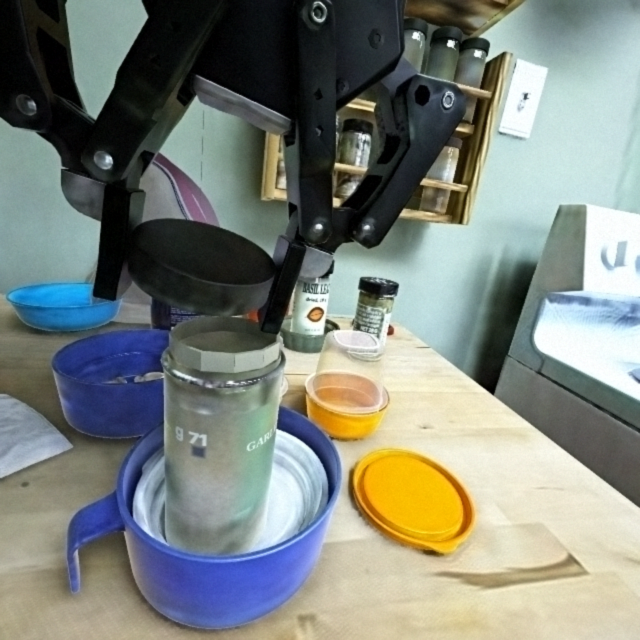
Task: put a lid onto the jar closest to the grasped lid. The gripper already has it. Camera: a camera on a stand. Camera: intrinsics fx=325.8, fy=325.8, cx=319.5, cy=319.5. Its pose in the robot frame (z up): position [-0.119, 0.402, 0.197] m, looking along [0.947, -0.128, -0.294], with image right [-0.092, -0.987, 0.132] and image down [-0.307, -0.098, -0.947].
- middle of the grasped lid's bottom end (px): (203, 277)
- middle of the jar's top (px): (228, 332)
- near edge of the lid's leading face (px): (195, 314)
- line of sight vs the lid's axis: 62 deg
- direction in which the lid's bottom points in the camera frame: [-0.37, 0.80, 0.48]
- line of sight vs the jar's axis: 69 deg
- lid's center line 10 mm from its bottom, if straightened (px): (204, 251)
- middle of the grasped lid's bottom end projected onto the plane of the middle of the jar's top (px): (202, 332)
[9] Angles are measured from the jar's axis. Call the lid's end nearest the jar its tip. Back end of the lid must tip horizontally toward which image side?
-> Left
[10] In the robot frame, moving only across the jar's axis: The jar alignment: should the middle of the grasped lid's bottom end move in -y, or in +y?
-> -y
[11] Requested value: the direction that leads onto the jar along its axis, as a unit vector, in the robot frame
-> [0.00, 0.00, -1.00]
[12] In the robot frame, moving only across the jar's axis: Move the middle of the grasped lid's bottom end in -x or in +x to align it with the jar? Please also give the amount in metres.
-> +x, 0.0027 m
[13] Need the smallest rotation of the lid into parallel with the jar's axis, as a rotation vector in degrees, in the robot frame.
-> [-13, 14, 0]
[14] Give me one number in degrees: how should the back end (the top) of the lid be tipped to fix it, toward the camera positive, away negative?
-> -17°
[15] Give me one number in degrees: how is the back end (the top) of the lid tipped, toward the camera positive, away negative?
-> +17°
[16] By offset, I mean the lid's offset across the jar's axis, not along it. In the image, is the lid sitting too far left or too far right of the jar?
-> Left
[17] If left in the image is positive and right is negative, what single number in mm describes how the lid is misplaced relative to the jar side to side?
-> +9.9 mm
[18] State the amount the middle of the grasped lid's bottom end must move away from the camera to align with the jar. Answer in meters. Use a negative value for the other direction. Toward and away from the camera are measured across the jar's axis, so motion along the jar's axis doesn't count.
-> 0.0009
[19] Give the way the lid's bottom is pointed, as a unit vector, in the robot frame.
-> [0.24, 0.22, -0.94]
